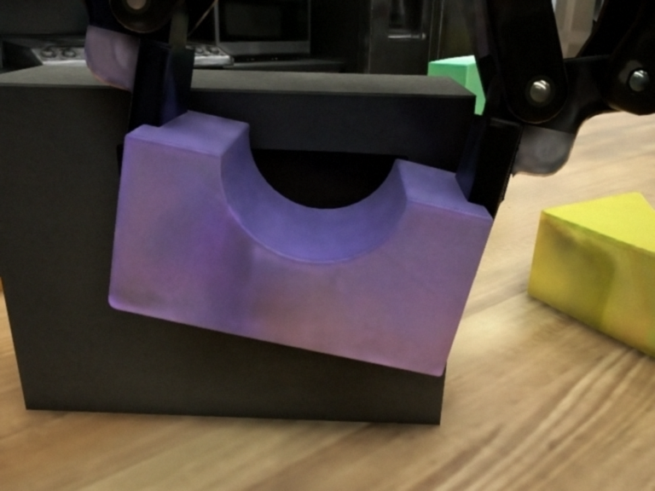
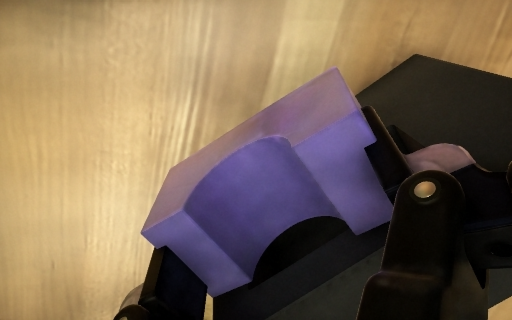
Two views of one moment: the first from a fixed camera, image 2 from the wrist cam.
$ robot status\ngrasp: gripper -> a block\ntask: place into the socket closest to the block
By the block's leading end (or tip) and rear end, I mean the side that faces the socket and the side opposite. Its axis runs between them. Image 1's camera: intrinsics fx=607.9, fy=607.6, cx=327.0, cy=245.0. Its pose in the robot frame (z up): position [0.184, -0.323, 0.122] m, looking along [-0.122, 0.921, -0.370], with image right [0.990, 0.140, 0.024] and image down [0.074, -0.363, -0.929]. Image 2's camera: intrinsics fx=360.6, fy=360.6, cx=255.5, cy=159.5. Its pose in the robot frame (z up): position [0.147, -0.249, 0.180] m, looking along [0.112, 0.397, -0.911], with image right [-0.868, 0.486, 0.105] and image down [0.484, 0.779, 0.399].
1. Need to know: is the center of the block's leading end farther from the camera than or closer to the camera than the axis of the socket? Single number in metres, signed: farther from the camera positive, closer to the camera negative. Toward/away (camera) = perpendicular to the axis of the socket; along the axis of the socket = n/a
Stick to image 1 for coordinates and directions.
-0.007
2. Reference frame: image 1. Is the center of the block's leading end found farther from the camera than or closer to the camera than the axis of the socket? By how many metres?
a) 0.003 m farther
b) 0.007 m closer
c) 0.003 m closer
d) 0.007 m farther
b
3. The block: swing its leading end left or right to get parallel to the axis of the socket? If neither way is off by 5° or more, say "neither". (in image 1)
neither
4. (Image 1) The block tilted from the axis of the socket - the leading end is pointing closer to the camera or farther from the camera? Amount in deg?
Farther, 1°
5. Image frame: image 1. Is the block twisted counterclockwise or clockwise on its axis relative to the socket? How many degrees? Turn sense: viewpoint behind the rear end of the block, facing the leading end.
Clockwise, 11°
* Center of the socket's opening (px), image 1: x=262, y=221
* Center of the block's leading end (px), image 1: x=303, y=211
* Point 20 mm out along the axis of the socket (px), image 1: x=251, y=248
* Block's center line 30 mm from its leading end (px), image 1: x=293, y=251
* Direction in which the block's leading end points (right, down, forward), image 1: [0.04, -0.35, 0.93]
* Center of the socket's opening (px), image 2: x=326, y=200
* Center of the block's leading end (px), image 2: x=300, y=219
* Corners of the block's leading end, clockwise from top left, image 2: x=224, y=226, x=383, y=143, x=420, y=209, x=211, y=301
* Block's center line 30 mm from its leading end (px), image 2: x=254, y=160
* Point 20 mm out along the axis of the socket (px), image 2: x=298, y=161
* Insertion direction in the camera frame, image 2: [0.58, 0.72, 0.38]
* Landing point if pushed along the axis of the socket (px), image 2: x=303, y=223
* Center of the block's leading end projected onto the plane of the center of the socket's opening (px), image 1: x=304, y=208
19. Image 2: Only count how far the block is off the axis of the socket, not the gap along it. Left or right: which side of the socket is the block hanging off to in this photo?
left
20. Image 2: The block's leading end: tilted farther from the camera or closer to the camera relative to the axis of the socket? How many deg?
Farther, 1°
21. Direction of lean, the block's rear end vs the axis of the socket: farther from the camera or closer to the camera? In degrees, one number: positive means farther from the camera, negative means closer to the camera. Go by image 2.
-1
